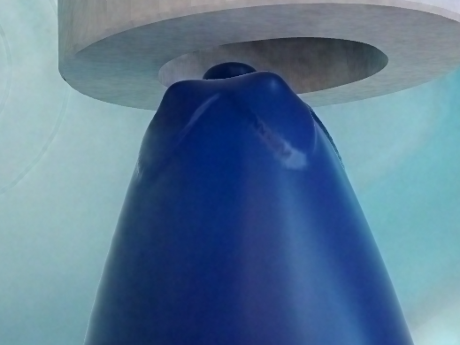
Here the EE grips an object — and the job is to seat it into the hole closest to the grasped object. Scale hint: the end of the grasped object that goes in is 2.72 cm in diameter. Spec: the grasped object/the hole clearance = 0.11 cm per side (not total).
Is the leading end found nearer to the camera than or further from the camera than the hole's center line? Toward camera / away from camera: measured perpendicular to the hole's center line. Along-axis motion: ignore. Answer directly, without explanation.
nearer
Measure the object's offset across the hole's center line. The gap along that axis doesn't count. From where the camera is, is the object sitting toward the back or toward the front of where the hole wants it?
front
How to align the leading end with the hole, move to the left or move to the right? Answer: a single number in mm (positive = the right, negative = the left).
5.3
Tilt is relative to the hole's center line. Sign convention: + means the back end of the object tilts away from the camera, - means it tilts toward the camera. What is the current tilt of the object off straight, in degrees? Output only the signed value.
-14.2
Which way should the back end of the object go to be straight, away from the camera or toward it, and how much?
Away from the camera, 14.2 degrees.
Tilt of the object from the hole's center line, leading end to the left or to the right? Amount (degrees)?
left, 0.5°
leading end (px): (230, 70)
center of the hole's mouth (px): (273, 71)
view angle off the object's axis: 61.2°
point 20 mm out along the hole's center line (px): (285, 230)
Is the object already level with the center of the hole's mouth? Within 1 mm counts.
yes
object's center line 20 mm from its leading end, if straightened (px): (240, 235)
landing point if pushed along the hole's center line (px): (230, 66)
